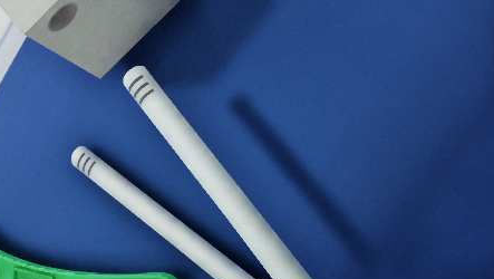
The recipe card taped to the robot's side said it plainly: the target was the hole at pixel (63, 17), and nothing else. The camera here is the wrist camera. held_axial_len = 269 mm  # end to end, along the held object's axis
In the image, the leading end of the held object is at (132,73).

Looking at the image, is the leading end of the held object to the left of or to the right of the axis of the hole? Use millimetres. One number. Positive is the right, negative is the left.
4.6
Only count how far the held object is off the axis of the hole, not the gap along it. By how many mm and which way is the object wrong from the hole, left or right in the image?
4.6 mm right
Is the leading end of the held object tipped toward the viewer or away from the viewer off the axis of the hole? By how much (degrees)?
1.2 degrees away
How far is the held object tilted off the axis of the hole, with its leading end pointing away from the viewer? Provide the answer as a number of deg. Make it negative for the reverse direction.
1.2
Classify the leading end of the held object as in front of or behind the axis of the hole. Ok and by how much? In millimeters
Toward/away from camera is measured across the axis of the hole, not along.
12.7 mm behind
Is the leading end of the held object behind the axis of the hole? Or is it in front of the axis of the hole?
Behind
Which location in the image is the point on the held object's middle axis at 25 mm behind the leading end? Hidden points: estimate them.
(184,136)
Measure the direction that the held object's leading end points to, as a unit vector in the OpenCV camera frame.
[-0.62, -0.76, 0.21]
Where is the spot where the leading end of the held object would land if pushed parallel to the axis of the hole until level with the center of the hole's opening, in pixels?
(91,25)
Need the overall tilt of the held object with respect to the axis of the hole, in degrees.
1.3
